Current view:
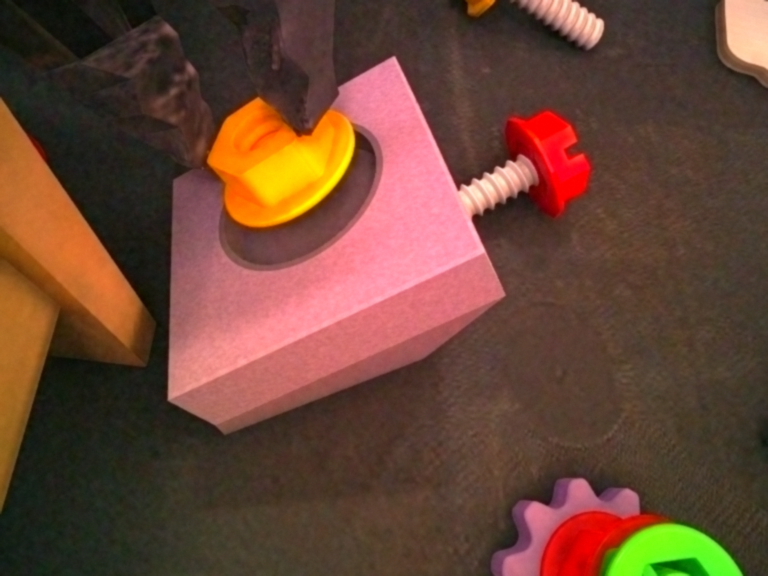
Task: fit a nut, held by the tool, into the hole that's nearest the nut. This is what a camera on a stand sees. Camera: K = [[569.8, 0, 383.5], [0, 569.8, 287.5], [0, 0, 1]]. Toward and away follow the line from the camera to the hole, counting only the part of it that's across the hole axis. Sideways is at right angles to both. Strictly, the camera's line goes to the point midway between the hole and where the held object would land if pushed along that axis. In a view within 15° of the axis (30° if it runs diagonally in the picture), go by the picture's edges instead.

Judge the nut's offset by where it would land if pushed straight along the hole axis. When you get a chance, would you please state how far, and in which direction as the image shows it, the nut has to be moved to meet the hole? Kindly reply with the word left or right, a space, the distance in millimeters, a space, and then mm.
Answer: left 2.0 mm
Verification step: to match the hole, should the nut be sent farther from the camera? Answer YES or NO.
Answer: NO
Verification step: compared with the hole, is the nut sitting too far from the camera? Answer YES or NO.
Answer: YES
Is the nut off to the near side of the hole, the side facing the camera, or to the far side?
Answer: far
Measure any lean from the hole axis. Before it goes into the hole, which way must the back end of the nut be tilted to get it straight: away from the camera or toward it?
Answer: The back end must be tilted 1.5° toward the camera.
